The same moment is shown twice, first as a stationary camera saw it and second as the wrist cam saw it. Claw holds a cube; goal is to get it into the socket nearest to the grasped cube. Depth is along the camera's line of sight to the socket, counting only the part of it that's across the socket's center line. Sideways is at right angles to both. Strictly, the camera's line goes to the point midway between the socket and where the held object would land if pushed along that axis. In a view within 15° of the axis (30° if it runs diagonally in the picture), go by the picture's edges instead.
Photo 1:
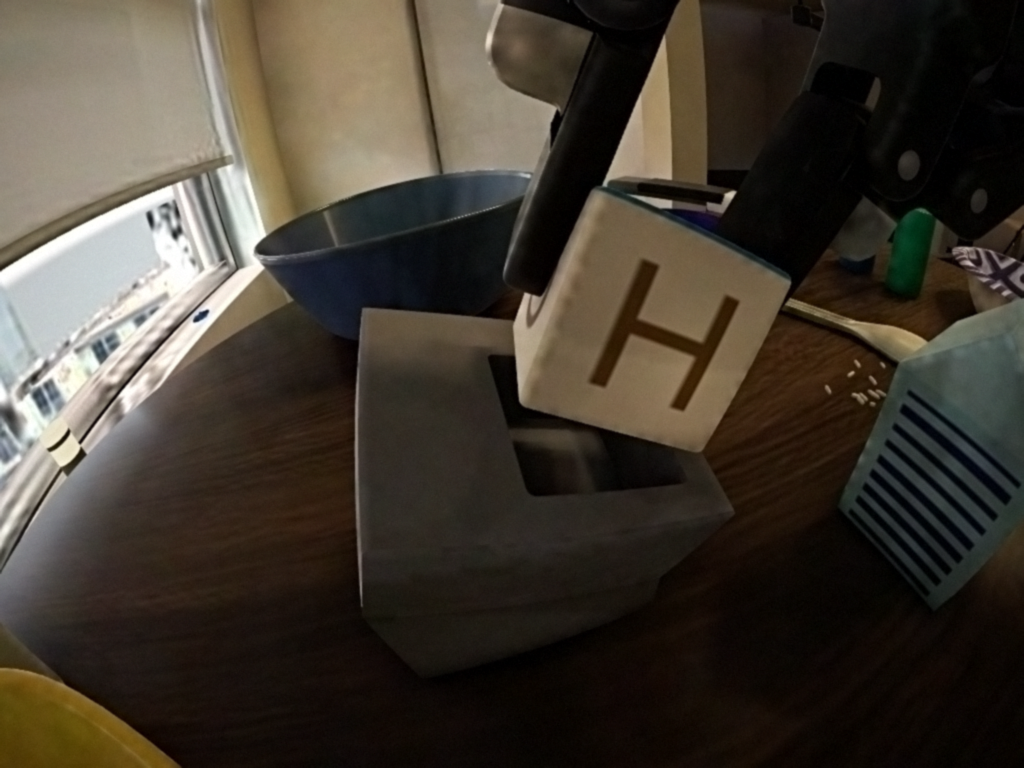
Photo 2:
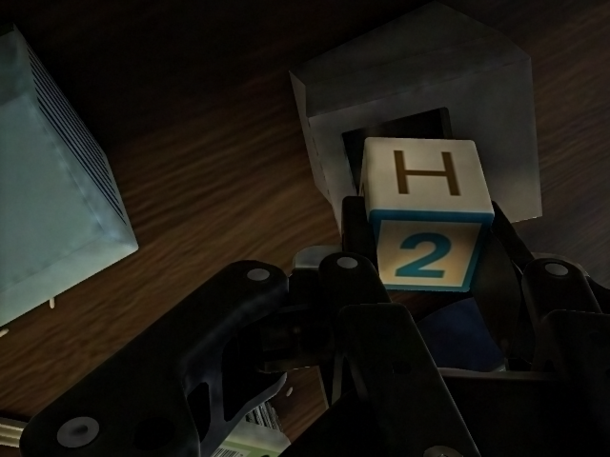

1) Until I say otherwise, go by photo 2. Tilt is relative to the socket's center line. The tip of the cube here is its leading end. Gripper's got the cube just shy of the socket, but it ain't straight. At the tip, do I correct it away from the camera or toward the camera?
Away
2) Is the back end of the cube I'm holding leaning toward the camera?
No.
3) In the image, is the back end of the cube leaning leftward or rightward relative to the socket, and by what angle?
Leftward, 7.0°
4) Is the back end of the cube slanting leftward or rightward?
It slants leftward.
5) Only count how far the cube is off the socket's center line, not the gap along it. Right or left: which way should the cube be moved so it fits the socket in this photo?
left
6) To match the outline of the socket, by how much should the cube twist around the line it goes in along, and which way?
Anticlockwise, 16.4°.
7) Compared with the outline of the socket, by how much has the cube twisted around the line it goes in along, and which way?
Clockwise, 16.4°.
